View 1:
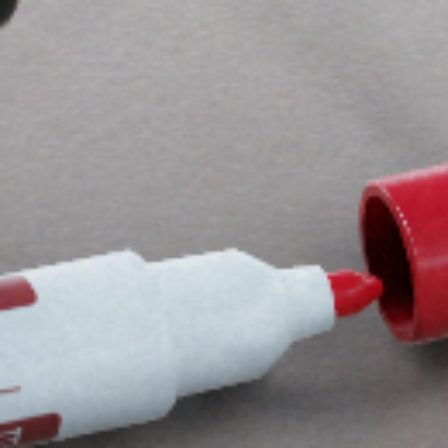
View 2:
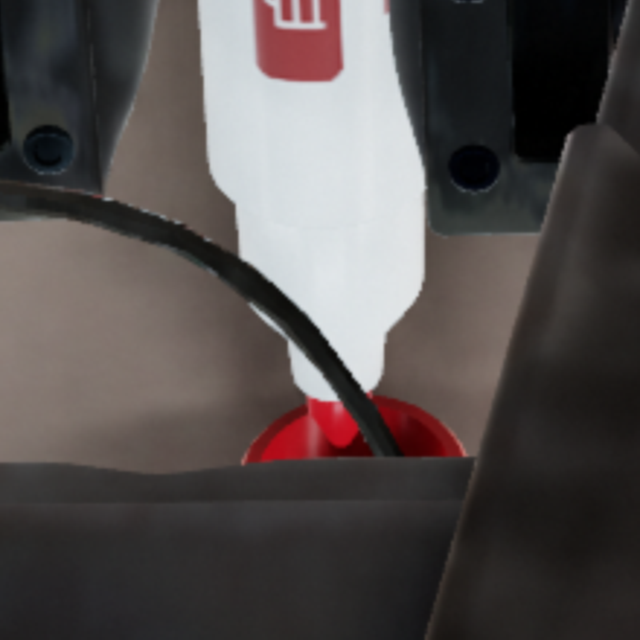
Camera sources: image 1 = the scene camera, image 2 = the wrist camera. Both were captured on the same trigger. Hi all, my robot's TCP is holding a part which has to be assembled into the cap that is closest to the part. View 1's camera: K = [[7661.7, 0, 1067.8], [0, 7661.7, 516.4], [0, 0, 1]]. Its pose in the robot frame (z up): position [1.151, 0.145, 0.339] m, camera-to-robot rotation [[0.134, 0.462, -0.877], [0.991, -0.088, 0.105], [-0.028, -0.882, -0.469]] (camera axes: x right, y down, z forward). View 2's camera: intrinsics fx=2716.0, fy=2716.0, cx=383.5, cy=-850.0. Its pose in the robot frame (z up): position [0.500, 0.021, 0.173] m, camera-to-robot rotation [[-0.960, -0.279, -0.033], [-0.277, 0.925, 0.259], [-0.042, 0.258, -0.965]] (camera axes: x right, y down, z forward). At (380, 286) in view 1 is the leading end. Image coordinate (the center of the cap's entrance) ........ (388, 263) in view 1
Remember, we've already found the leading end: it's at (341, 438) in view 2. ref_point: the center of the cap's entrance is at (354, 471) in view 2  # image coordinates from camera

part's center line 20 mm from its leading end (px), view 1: (188, 325)
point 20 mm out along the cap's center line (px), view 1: (196, 307)
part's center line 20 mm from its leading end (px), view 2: (329, 203)
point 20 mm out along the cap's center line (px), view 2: (345, 231)
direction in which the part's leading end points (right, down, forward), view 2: [0.04, 0.96, 0.28]
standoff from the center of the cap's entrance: 1.4 mm
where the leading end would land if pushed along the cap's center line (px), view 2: (341, 454)
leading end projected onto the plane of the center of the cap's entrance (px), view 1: (393, 283)
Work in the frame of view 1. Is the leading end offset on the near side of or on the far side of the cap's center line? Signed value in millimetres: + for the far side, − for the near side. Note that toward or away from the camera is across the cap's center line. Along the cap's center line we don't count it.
-0.1
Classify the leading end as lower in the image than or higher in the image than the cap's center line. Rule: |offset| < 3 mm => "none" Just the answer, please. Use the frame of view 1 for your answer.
none
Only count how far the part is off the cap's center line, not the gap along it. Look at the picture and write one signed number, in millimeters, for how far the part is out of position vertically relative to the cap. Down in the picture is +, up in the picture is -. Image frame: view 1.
+2.0 mm
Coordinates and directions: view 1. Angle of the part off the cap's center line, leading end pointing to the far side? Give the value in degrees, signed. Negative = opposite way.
1
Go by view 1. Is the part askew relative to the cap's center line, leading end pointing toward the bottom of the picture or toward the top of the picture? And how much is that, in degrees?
down, 1 degree
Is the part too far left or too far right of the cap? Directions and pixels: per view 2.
left
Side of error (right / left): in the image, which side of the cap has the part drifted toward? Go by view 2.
Left
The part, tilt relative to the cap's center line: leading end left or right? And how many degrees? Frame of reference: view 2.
right, 1 degree
